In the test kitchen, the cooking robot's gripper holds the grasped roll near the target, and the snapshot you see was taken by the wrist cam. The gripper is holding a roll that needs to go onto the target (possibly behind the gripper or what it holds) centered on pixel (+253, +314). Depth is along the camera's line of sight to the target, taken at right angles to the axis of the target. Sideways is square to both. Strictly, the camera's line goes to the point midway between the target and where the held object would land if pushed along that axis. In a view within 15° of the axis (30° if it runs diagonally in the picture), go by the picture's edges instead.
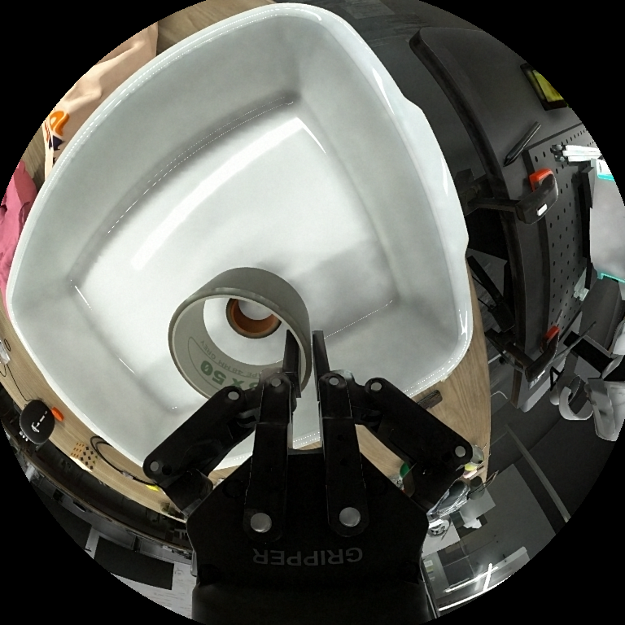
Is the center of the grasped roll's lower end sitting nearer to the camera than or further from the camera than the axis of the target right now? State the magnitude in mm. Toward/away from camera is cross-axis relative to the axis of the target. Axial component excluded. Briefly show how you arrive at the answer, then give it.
Leading end at [251, 323], target at [253, 314]
Gap along the axis ≈ 16.1 mm
Pushed straight on, it lands at [253, 314]
Its miss has a component of 0.6 px further from the camera
Scale that way ≈ 1.11 px/mm
Offset = 0.6 / 1.11 = 0.5 mm
Answer: further, 0.5 mm
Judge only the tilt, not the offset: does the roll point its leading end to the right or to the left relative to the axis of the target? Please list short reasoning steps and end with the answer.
Leading end at [251, 323]
30 mm back along its center line: [242, 345]
If it were straight, that would be at [245, 345]
The difference has a component of 3.6 px to the left
At about 1.57 px/mm, that's 3.6 / 1.57 = 2.3 mm
Its tail end leans asin(2.3 / 30) = 4° that way, so its leading end points to the right
Answer: right
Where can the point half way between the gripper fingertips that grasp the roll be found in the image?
[306, 341]
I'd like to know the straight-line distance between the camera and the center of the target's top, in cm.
18.5 cm
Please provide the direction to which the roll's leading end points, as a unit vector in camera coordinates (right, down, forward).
[-0.04, -0.40, 0.92]
